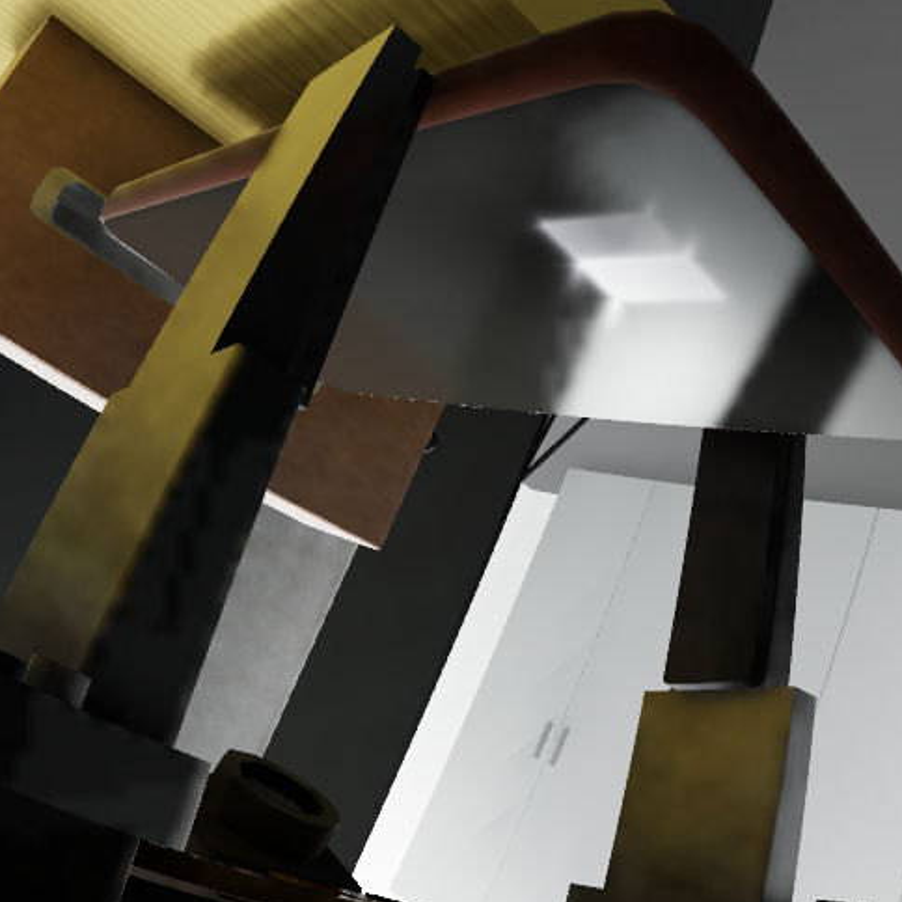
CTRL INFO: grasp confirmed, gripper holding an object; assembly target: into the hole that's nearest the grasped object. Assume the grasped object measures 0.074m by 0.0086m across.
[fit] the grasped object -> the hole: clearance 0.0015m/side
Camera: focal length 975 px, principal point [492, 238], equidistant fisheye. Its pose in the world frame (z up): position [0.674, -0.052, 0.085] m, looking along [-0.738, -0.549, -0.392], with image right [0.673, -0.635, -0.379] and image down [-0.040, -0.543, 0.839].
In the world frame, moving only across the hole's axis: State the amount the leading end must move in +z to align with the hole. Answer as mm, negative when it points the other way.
-0.4
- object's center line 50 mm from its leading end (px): [336, 292]

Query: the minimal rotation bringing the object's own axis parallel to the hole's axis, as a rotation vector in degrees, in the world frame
[0, 0, 0]
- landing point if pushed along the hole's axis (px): [203, 297]

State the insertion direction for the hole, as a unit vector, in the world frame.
[-1.00, -0.05, 0.00]

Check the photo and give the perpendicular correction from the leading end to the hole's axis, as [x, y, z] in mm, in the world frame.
[-0.2, 4.2, -0.4]
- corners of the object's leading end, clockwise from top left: [120, 198], [338, 356], [323, 385], [101, 228]
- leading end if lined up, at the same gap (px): [211, 285]
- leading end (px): [225, 297]
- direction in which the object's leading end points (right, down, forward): [-0.64, 0.07, 0.77]

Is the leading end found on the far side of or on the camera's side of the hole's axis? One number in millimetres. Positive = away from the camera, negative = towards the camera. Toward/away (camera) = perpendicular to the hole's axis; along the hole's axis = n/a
3.3
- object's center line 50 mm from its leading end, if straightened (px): [337, 292]
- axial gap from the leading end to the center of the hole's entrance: 12.9 mm

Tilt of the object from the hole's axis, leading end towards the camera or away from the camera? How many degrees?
0°

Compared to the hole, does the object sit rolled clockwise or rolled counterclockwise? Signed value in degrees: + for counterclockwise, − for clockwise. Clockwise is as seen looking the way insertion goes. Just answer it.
-2
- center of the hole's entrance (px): [190, 287]
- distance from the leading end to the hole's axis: 4.3 mm
